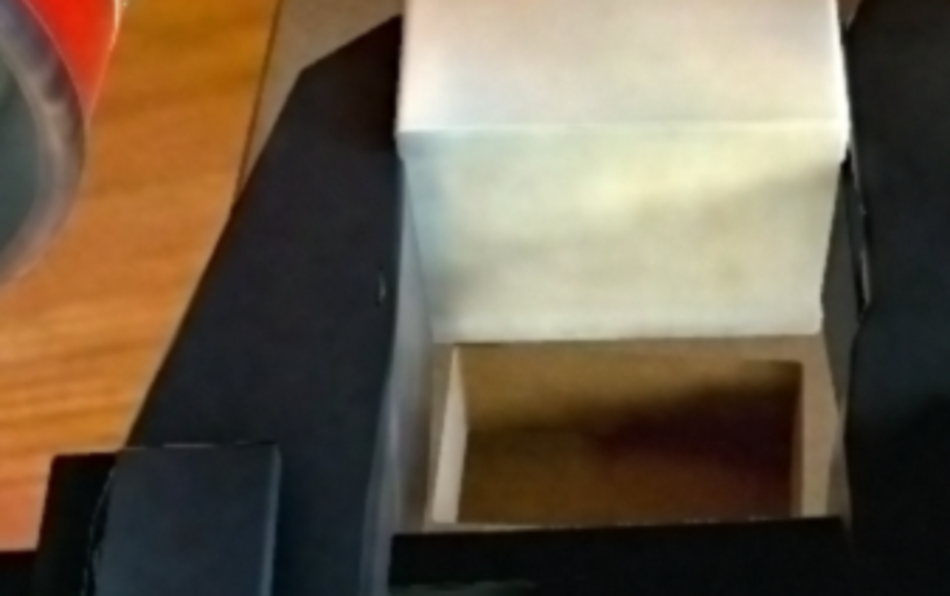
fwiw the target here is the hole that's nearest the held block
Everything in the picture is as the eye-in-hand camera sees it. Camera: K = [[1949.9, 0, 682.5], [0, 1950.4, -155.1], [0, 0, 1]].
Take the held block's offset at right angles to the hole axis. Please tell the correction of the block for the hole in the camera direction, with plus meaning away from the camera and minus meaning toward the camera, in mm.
-6 mm
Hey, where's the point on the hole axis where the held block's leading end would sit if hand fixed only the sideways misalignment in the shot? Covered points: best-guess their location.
x=621, y=316
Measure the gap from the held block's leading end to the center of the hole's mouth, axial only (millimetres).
23
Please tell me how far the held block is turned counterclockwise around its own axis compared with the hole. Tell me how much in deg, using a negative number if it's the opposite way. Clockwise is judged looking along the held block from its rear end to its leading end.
5
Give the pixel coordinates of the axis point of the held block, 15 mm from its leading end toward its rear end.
x=622, y=150
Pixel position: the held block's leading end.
x=623, y=253
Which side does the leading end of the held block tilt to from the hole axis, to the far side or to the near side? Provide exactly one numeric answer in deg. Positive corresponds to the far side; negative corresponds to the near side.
-1
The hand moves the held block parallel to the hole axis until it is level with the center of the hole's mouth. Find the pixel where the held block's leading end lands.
x=625, y=379
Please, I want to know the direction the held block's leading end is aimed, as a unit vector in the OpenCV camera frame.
[-0.02, 0.67, 0.74]
